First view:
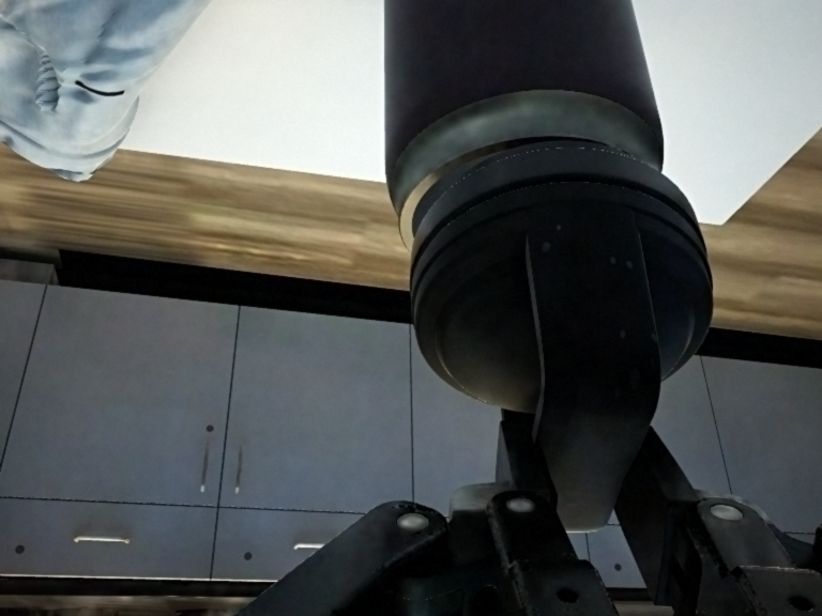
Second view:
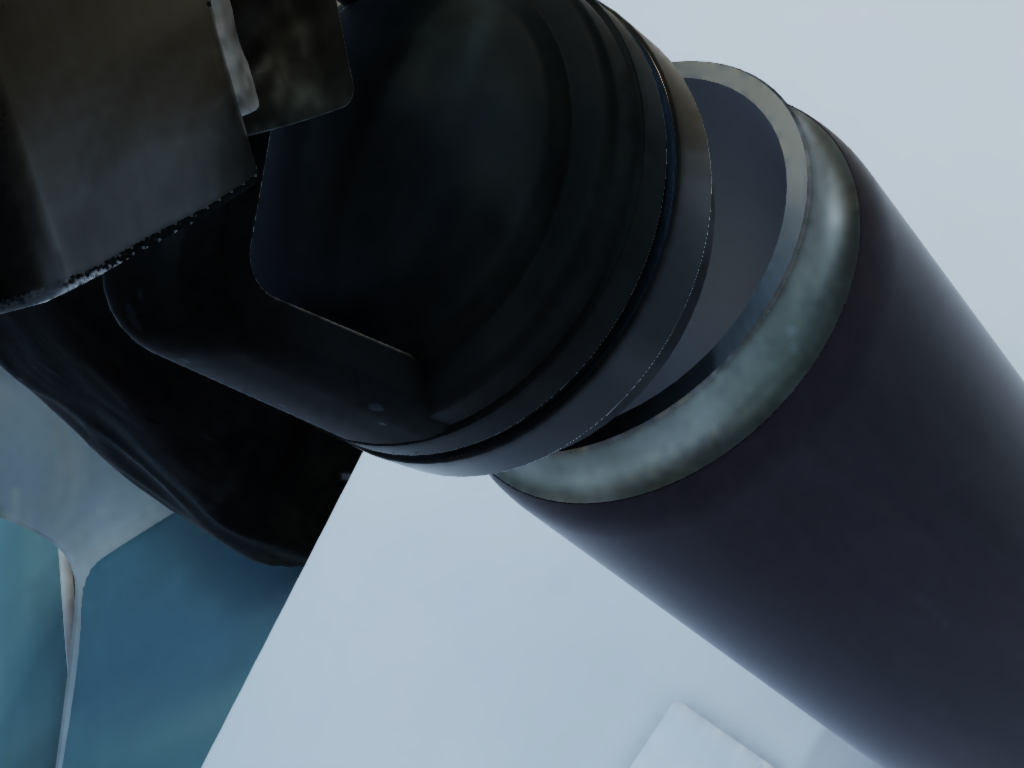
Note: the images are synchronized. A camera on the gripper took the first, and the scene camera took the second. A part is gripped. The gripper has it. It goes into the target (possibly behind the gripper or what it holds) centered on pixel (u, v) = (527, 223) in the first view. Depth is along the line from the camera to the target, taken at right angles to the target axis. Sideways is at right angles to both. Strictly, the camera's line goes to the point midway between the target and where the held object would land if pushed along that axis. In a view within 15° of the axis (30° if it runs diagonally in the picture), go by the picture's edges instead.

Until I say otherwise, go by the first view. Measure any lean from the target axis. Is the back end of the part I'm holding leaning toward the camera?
Yes.

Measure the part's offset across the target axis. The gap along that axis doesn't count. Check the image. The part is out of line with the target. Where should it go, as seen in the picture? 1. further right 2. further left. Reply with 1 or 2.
2

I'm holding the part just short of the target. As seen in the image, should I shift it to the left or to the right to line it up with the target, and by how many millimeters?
To the left, 5.3 mm

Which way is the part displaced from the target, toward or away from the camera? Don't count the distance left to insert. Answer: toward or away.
toward

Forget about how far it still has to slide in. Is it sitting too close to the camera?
Yes
